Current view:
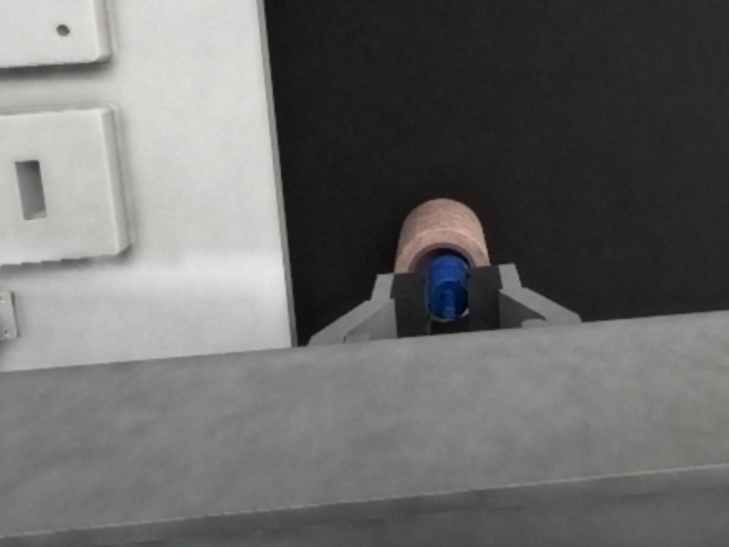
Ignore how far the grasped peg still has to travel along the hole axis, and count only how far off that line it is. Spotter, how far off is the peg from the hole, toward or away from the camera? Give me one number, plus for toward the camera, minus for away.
+2.0 mm

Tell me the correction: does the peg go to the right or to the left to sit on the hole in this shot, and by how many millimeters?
To the left, 1.7 millimeters

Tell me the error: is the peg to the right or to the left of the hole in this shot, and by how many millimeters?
To the right, 1.7 millimeters
